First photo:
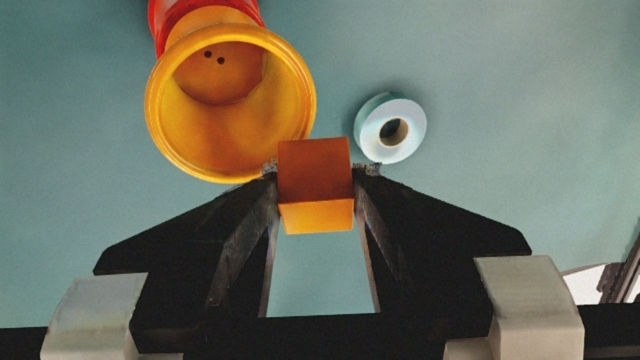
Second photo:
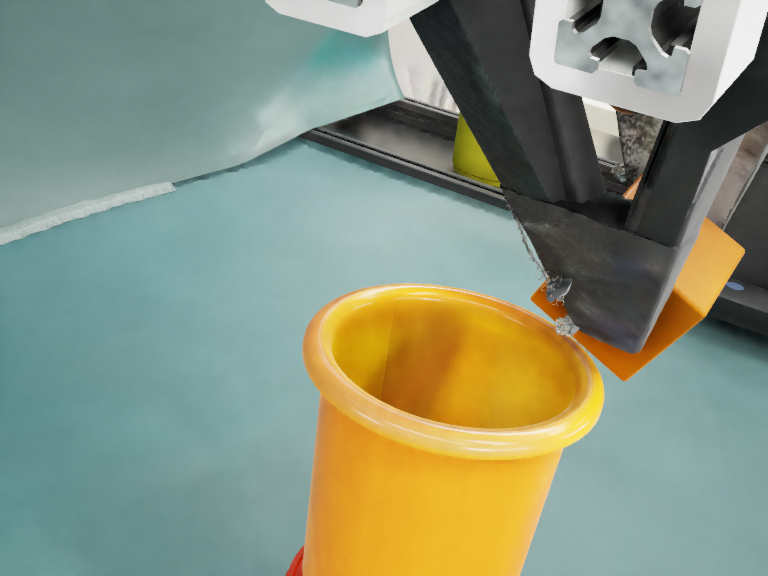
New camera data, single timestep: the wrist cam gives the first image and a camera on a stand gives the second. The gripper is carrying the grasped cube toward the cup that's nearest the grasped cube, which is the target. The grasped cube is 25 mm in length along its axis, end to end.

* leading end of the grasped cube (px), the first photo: x=314, y=157
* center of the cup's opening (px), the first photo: x=235, y=112
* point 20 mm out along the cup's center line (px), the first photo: x=243, y=138
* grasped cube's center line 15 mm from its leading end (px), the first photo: x=316, y=193
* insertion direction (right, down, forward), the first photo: [-0.27, -0.53, 0.81]
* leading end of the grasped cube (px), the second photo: x=600, y=309
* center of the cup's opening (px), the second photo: x=454, y=348
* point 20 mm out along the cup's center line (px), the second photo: x=474, y=257
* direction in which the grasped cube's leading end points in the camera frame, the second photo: [-0.37, 0.55, 0.75]
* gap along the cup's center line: 8.0 mm
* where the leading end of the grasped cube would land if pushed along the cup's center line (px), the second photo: x=590, y=342
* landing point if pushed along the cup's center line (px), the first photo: x=308, y=147

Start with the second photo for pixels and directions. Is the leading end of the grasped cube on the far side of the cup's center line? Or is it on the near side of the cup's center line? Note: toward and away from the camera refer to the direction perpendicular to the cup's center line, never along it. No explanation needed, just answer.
far side

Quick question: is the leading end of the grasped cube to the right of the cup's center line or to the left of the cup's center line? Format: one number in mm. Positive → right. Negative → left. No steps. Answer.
26.0

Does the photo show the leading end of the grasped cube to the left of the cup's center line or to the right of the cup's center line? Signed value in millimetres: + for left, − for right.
-26.0

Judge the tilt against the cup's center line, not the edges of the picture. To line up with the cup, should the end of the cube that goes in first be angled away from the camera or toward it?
toward

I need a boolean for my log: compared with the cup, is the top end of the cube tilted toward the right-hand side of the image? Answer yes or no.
yes

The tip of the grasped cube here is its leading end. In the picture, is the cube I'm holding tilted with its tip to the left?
Yes

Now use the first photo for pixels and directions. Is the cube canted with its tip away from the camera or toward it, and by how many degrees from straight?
Tip toward the camera, 23°

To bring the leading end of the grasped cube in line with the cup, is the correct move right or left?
left

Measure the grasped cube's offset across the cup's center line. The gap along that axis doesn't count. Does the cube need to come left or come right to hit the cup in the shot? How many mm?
Left, 19.3 mm
